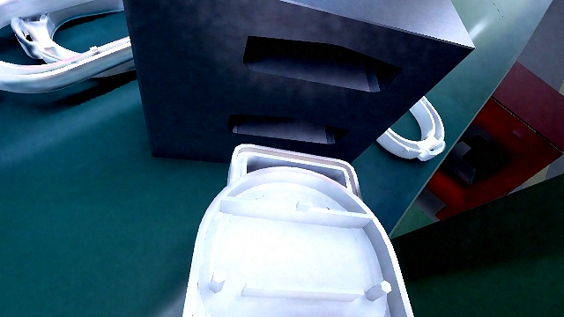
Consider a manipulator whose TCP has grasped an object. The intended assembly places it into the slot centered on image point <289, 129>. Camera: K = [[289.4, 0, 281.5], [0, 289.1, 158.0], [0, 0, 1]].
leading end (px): [292, 160]
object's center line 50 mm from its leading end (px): [301, 294]
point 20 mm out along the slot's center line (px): [292, 164]
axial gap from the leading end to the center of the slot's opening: 2.70 cm
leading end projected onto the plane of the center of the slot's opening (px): [288, 106]
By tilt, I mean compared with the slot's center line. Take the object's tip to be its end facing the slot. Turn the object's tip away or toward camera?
toward
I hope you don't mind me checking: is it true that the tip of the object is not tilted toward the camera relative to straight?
Yes
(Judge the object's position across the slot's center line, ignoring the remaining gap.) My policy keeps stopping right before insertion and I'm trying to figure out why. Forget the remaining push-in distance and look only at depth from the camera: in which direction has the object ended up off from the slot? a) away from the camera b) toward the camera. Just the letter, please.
b
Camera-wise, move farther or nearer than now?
Farther
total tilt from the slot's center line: 12°
